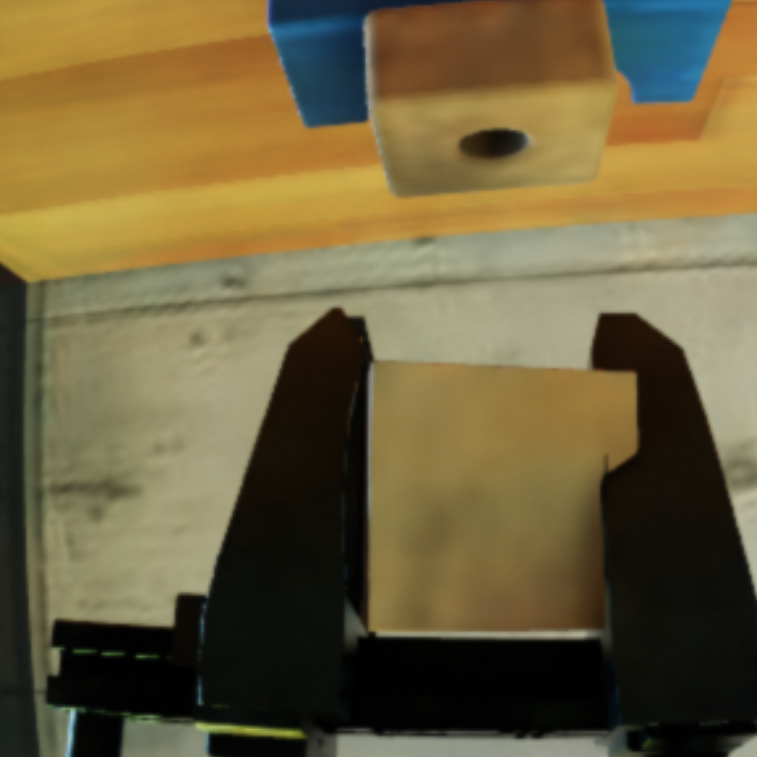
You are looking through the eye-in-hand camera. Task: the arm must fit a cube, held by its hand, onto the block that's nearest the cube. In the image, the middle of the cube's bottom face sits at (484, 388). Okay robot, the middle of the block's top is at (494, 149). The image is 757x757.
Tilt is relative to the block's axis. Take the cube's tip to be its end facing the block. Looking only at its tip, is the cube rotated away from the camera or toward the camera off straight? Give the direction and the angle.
Toward the camera, 2°
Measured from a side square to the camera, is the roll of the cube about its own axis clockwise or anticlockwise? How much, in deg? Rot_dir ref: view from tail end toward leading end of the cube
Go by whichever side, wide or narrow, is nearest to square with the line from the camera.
10° clockwise
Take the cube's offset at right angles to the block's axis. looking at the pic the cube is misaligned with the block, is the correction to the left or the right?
to the right
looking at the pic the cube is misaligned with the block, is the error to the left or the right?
to the left
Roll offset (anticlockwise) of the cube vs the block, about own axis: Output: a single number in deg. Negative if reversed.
-11
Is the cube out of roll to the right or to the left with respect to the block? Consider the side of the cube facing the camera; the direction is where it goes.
Right
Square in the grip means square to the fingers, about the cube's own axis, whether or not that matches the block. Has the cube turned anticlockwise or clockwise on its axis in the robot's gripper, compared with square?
Clockwise
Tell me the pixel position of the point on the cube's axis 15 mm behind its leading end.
(483, 510)
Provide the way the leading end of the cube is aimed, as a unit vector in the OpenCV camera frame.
[0.01, -0.99, 0.17]
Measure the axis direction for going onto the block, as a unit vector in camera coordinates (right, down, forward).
[-0.09, -0.97, 0.21]
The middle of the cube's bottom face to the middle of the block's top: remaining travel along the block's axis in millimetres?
31 mm
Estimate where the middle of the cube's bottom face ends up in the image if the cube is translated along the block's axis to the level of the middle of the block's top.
(463, 157)
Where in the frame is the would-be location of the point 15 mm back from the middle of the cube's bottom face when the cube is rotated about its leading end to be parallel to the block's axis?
(495, 509)
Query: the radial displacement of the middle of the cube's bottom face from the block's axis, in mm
4
